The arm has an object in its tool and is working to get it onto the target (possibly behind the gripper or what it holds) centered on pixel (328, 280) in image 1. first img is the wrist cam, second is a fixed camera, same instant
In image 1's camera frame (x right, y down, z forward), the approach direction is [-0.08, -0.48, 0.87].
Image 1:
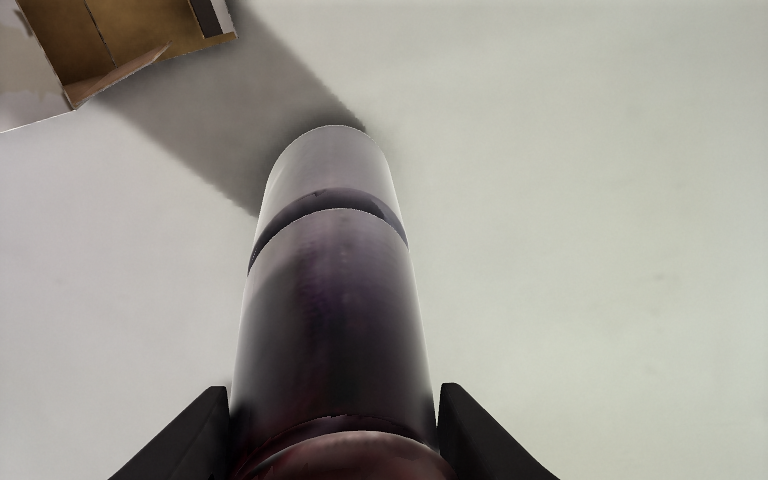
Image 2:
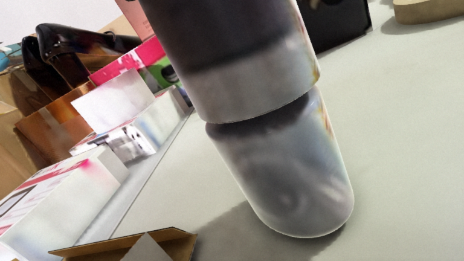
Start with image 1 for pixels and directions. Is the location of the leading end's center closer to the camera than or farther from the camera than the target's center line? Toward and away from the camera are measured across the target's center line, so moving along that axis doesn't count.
Farther
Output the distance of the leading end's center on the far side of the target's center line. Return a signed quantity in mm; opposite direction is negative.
1.8
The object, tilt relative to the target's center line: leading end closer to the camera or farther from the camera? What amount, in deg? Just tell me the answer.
1 degree closer
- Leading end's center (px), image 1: (328, 298)
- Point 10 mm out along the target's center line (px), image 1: (328, 303)
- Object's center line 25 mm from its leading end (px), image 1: (329, 368)
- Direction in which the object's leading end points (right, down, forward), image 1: [-0.09, -0.49, 0.87]
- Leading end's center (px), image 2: (252, 91)
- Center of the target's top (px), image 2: (254, 105)
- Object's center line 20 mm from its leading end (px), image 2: (227, 37)
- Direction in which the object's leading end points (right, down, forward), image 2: [0.43, 0.80, 0.41]
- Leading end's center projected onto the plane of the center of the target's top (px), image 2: (258, 104)
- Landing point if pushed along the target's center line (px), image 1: (328, 286)
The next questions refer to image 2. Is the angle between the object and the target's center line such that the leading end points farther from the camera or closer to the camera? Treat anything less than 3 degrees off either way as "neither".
neither
